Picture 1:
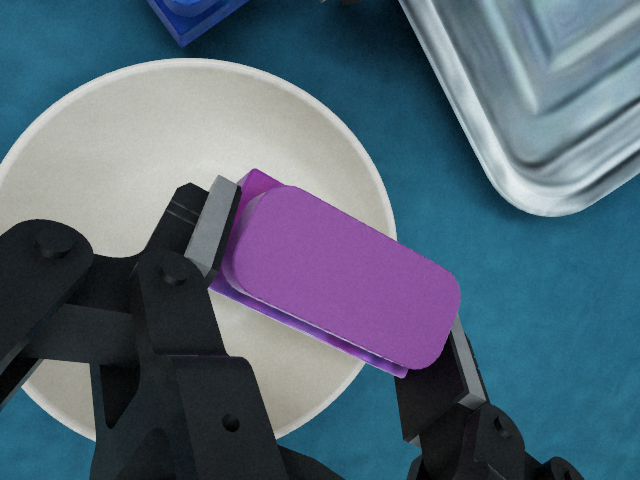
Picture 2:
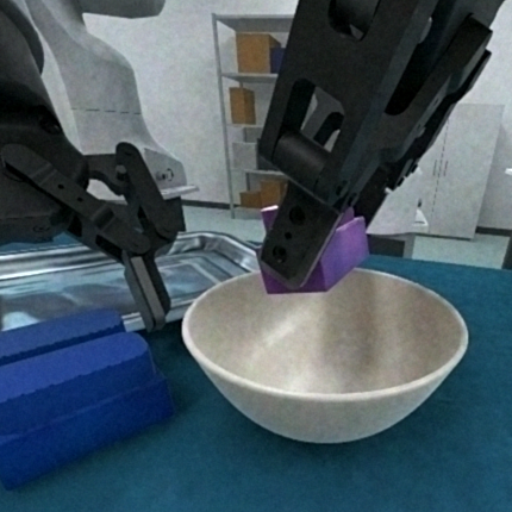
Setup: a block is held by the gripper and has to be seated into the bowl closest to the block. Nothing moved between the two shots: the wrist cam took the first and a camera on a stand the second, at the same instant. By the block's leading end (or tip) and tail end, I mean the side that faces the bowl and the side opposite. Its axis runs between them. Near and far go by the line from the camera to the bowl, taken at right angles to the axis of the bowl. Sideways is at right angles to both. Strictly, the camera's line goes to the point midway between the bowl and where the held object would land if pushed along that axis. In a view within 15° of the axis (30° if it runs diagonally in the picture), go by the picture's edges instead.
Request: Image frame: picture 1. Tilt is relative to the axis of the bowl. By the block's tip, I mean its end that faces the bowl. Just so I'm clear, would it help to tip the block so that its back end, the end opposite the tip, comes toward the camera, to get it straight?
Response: No
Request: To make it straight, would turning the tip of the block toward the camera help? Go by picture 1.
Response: Yes
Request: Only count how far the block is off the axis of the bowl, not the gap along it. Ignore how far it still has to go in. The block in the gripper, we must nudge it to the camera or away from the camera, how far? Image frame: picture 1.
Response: To the camera, 13.1 mm.
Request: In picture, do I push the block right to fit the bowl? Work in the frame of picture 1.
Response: No
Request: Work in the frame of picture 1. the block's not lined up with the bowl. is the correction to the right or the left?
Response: to the left
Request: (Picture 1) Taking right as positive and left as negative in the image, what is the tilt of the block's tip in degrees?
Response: -12°
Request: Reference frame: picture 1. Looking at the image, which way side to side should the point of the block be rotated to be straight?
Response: Right
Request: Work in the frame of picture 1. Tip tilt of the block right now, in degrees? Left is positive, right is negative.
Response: +12°
